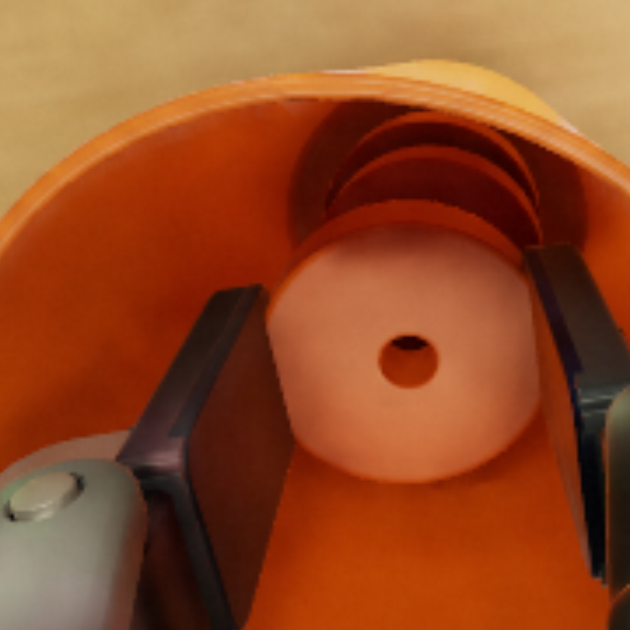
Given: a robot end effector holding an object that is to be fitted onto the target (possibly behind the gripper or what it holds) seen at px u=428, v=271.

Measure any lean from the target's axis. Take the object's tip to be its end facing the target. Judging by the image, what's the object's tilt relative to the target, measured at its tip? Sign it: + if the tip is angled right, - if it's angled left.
-5.7°

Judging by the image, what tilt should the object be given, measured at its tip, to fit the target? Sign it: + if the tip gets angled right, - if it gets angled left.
5.7°
